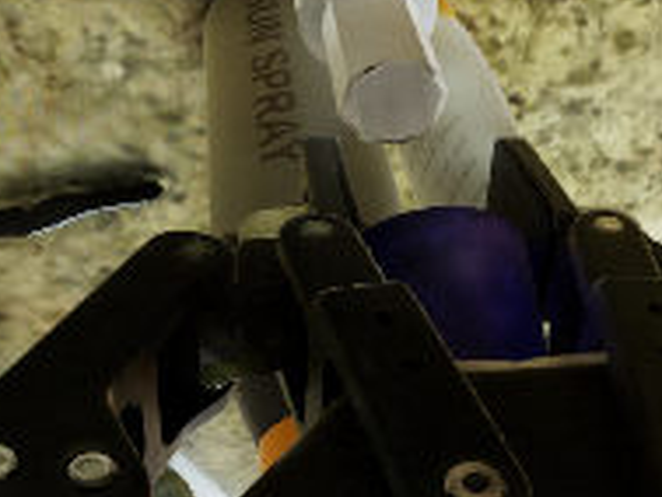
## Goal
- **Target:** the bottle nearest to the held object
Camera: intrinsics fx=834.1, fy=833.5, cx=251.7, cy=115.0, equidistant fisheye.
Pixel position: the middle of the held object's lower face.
(432, 265)
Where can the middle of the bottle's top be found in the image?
(393, 103)
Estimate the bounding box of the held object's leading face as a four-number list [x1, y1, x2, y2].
[338, 204, 524, 317]
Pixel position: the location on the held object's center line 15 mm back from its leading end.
(442, 334)
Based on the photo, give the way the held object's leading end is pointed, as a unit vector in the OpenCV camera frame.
[0.02, -0.68, 0.73]
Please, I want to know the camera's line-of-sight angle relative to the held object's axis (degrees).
54 degrees
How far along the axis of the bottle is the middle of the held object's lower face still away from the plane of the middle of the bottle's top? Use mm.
37.7 mm
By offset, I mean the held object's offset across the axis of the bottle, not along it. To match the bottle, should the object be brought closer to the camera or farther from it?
Closer
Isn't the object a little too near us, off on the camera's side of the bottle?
No
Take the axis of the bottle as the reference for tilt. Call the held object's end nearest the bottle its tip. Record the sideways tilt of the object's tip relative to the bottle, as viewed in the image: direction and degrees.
Right, 4°
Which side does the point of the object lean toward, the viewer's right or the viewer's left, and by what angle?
The viewer's right, 4°
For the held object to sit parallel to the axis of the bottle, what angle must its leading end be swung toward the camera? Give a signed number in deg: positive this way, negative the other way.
-4
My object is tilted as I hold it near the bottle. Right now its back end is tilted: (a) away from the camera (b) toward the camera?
a
